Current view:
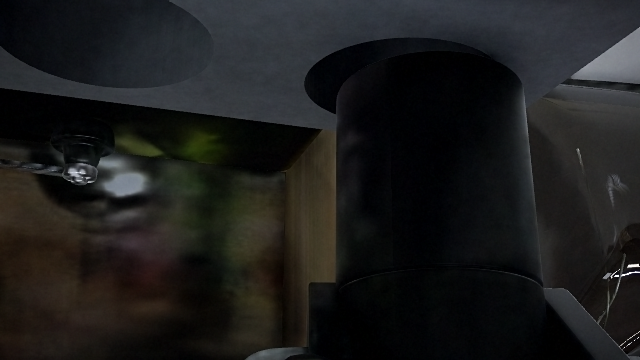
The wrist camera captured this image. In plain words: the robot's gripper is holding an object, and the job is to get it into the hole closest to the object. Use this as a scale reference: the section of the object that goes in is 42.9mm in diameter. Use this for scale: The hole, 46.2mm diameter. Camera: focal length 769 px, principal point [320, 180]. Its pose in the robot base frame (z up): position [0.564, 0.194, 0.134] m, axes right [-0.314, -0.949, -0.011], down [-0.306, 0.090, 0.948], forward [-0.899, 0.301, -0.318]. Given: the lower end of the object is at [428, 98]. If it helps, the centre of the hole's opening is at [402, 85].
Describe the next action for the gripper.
Tilt the object's back end 4 degrees away from the camera, pivoting on its leading end. Shift the object 6 mm left. Then push it straight in.
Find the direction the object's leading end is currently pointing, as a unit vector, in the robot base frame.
[-0.06, 0.02, -1.00]
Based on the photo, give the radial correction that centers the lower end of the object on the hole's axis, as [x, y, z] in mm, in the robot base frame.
[0.5, 6.0, 0.0]
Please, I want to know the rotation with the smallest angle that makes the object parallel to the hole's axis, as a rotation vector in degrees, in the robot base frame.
[-1, -4, 0]
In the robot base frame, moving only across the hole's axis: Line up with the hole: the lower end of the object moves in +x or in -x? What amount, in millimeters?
+x, 1 mm
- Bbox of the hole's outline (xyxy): [304, 37, 502, 123]
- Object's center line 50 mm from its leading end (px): [438, 311]
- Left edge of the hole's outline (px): [305, 90]
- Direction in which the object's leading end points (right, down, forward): [0.01, -0.92, 0.38]
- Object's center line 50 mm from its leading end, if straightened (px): [436, 314]
